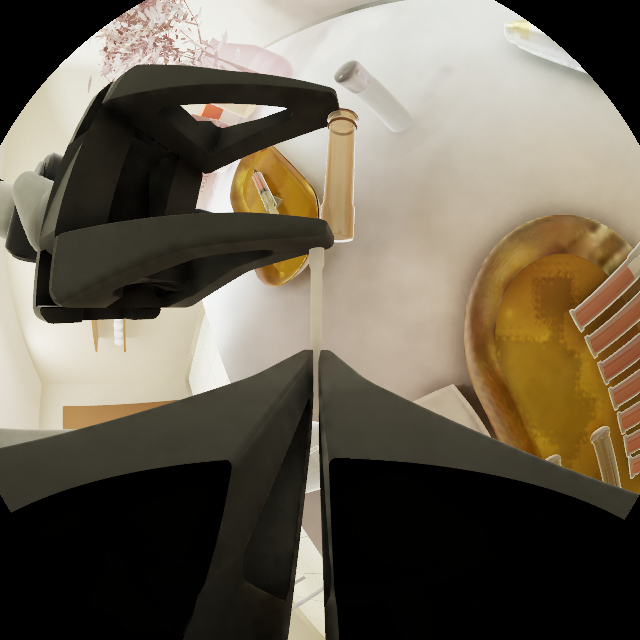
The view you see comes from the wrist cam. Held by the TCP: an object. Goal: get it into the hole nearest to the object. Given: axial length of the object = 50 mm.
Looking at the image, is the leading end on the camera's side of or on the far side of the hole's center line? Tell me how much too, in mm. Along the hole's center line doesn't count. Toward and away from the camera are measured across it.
0.1 mm to the far side

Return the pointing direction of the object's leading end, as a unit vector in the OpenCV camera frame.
[0.01, -0.97, -0.25]

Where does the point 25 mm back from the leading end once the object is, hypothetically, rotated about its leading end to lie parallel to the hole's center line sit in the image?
(314, 340)

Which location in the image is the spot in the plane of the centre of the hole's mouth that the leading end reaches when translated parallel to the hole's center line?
(317, 236)

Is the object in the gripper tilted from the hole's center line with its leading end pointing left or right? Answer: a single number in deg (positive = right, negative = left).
-1

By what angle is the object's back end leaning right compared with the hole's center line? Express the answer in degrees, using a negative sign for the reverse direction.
1

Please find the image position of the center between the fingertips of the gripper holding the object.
(317, 368)

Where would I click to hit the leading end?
(316, 246)

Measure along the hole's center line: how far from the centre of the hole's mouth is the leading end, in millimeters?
2.7 mm

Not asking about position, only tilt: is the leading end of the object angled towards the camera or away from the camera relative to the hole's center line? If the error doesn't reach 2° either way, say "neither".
towards

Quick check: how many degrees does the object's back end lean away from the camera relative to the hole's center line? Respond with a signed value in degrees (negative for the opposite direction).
10

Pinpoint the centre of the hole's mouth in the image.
(336, 237)
